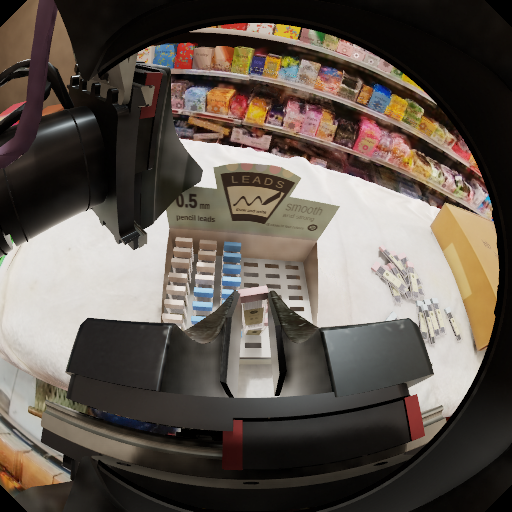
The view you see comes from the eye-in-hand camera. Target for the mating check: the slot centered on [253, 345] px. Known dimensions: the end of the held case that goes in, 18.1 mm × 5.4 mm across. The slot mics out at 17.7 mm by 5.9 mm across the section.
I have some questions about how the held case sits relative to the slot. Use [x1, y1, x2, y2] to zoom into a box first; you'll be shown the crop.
[180, 270, 280, 370]
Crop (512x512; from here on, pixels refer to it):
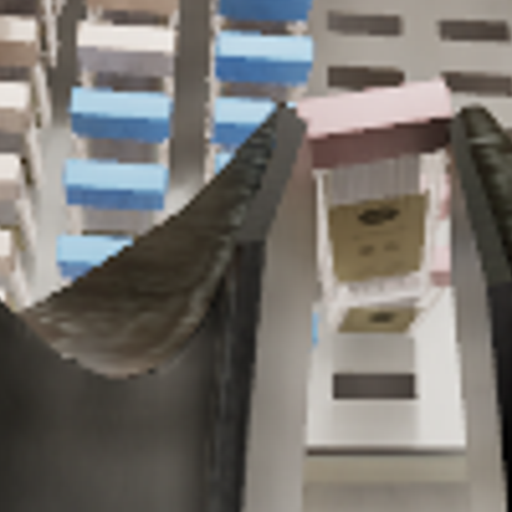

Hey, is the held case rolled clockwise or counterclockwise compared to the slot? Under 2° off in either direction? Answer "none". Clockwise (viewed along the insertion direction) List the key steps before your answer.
Across its lower end, its midline runs from (324, 297) to (427, 281)
Matched to the slot, that would run from (324, 290) to (428, 288)
So it's rolled about 8° counterclockwise
Answer: Counterclockwise

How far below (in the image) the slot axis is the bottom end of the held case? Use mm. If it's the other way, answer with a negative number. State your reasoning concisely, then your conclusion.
Lower end at (376, 289), slot at (374, 385)
Gap along the axis ≈ 39.1 mm
Pushed straight in, it lands at (343, 346)
Its miss has a component of 38.0 px toward the top of the picture
Scale that way ≈ 4.72 px/mm
Offset = 38.0 / 4.72 = 8.1 mm
Answer: -8.1

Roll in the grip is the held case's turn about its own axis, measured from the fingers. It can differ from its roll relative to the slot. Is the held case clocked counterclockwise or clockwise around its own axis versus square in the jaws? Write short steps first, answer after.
Across its lower end, its midline runs from (324, 297) to (427, 281)
Square in the fingers, that would run from (324, 289) to (428, 289)
So it's rolled about 9° counterclockwise
Answer: Counterclockwise
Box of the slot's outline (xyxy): [330, 371, 418, 400]
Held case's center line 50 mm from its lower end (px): (375, 182)
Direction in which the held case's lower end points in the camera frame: [-0.01, 0.56, 0.83]
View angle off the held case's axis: 17°
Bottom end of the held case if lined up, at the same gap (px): (413, 335)
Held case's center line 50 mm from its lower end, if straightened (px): (438, 180)
